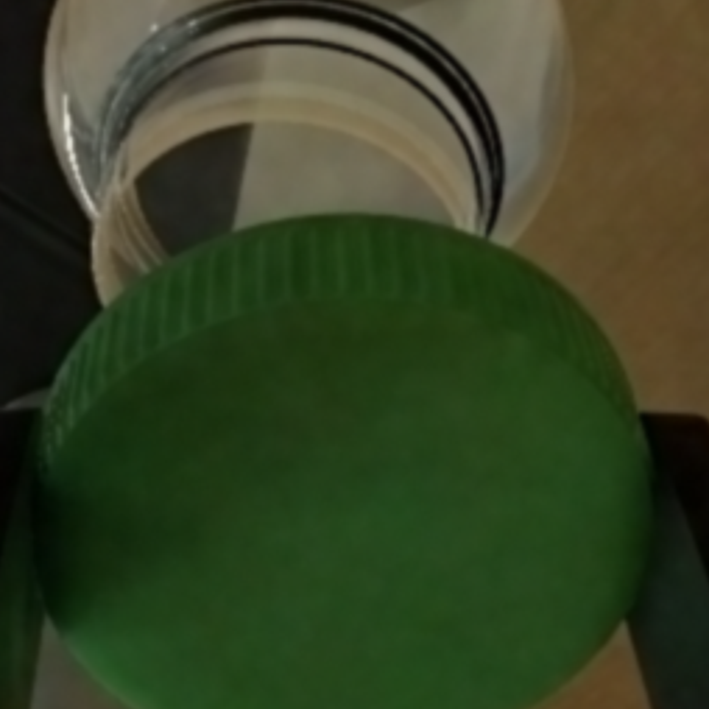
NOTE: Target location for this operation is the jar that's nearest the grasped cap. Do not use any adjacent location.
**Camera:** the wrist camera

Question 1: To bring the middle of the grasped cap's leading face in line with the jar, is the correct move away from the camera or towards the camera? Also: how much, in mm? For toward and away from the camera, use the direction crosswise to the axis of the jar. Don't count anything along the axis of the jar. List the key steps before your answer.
Leading end at [341, 468], jar at [284, 277]
Gap along the axis ≈ 33.9 mm
Pushed straight on, it lands at [355, 261]
Its miss has a component of 22.6 px towards the camera
Scale that way ≈ 6.48 px/mm
Offset = 22.6 / 6.48 = 3.5 mm
=> 3.5 mm away

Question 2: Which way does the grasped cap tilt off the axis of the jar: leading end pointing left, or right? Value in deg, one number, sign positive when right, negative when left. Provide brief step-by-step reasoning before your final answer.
Leading end at [341, 468]
10 mm back along its center line: [346, 542]
If it were straight, that would be at [336, 548]
The difference has a component of 8.7 px right
At about 10.7 px/mm, that's 8.7 / 10.7 = 0.8 mm
Its back end leans asin(0.8 / 10) = 5° that way, so its leading end points left
=> -5

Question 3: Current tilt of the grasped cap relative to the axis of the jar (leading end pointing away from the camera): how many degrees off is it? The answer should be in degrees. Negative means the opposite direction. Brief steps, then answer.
Leading end at [341, 468]
10 mm back along its center line: [346, 542]
If it were straight, that would be at [336, 548]
The difference has a component of 6.3 px towards the camera
At about 7.34 px/mm, that's 6.3 / 7.34 = 0.9 mm
Its back end leans asin(0.9 / 10) = 5° that way, so its leading end points away from the camera
=> 5

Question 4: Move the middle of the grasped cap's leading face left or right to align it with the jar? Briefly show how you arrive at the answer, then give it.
Leading end at [341, 468], jar at [284, 277]
Gap along the axis ≈ 33.9 mm
Pushed straight on, it lands at [355, 261]
Its miss has a component of 68.5 px right
Scale that way ≈ 8.17 px/mm
Offset = 68.5 / 8.17 = 8.4 mm
=> left
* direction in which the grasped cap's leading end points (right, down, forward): [-0.06, -0.46, 0.89]
